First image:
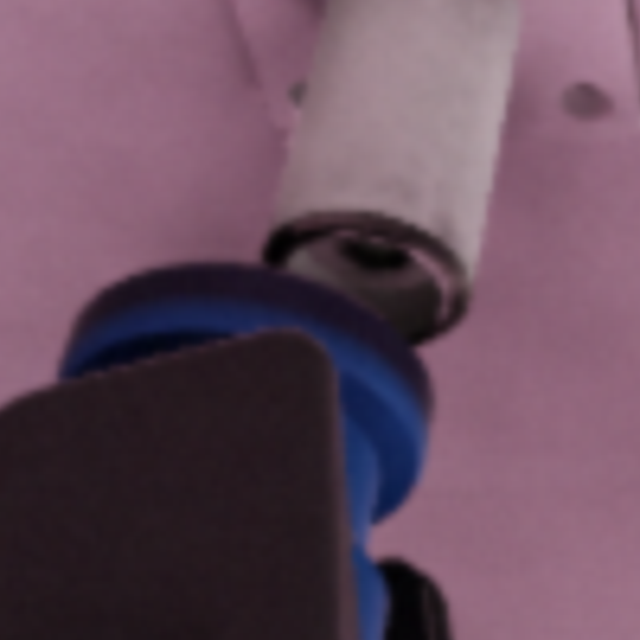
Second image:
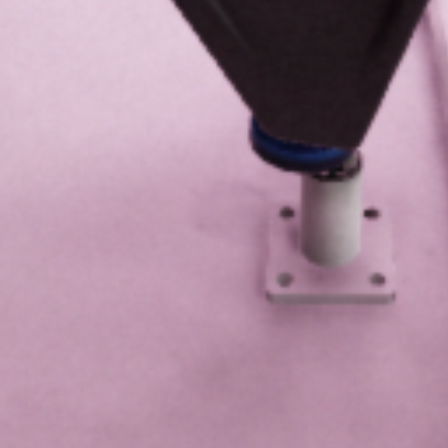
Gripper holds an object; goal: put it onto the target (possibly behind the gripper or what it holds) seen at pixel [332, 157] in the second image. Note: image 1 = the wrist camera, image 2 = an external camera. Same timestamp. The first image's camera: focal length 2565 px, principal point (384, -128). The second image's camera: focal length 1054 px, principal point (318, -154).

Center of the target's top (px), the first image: (363, 289)
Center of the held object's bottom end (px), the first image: (251, 371)
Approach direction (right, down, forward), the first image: [0.17, -0.69, 0.70]
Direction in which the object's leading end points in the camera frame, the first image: [0.14, -0.68, 0.72]
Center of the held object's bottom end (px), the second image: (303, 139)
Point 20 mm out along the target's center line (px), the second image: (335, 30)
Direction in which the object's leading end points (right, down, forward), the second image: [-0.05, 0.92, 0.38]
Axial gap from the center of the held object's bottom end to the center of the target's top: 3.5 mm
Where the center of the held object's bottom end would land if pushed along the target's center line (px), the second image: (302, 161)
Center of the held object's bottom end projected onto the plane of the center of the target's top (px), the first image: (270, 297)
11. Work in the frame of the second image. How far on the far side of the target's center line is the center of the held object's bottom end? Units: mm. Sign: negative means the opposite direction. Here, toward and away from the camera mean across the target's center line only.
-0.8
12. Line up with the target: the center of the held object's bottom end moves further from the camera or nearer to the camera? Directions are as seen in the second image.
Further
